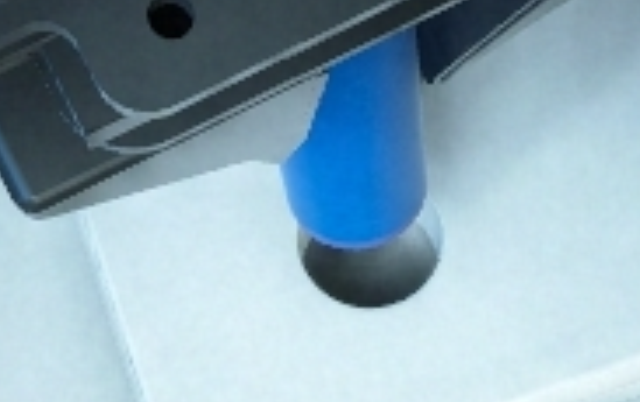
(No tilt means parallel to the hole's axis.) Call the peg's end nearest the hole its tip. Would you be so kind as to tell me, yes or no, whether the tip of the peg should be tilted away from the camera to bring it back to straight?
Yes

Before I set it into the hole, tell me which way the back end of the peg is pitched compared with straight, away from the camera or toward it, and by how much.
Away from the camera by 7°

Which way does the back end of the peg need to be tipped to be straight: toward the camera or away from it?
The back end needs to be tipped toward the camera.

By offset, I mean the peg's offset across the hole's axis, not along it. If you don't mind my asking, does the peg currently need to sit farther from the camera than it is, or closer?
closer

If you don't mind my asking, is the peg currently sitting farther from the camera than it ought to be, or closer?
farther

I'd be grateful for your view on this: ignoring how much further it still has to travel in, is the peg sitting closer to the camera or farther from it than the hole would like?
farther

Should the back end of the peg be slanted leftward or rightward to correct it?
It should be slanted rightward.

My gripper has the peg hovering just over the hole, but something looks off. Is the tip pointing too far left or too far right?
Too far right.

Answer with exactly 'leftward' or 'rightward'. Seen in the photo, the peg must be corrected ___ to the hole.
rightward

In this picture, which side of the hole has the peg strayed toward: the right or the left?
It has strayed toward the left.
